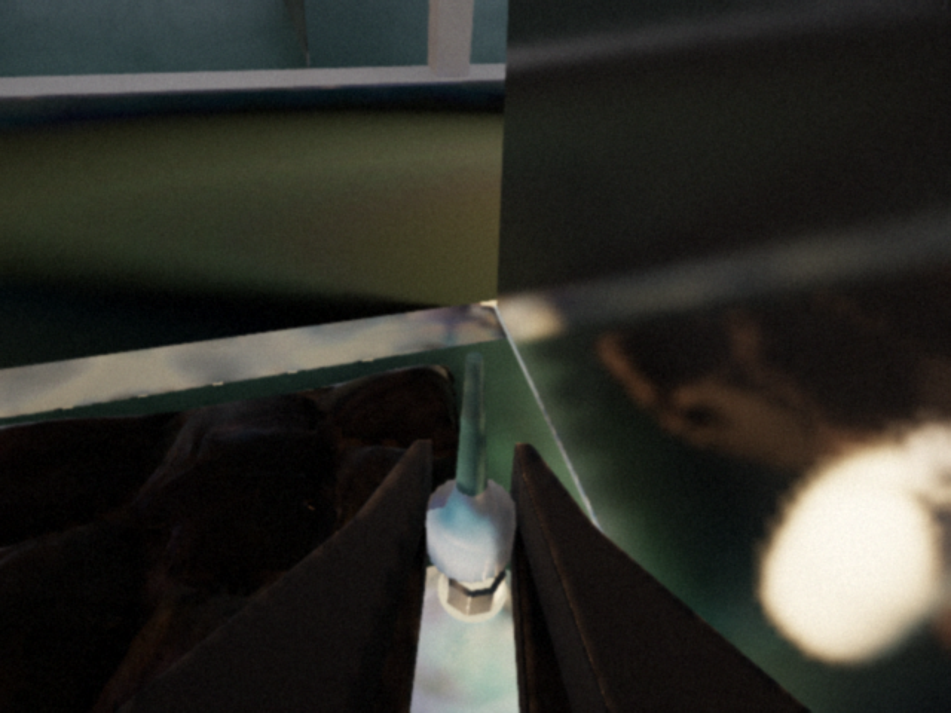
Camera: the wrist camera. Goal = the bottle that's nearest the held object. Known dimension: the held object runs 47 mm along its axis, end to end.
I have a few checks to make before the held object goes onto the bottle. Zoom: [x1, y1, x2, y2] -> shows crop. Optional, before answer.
[270, 340, 620, 690]
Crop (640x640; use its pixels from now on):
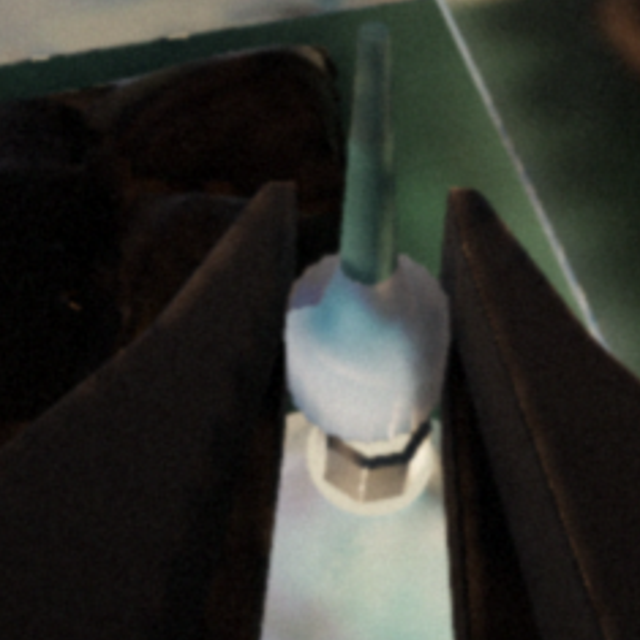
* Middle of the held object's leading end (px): [366, 369]
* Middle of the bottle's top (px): [375, 416]
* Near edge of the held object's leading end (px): [354, 445]
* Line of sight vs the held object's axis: 30 deg
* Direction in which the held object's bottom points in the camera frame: [-0.02, 0.73, 0.68]
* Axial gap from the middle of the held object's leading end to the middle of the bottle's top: 12.3 mm
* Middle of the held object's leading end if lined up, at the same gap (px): [385, 355]
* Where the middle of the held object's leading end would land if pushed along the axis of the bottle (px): [357, 430]
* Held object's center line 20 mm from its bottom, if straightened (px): [382, 248]
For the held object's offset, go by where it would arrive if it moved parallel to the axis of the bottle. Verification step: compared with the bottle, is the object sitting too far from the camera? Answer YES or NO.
NO
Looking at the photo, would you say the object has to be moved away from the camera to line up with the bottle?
Yes
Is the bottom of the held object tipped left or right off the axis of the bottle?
Right
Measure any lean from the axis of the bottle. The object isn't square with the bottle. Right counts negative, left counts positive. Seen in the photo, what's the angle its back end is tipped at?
3°
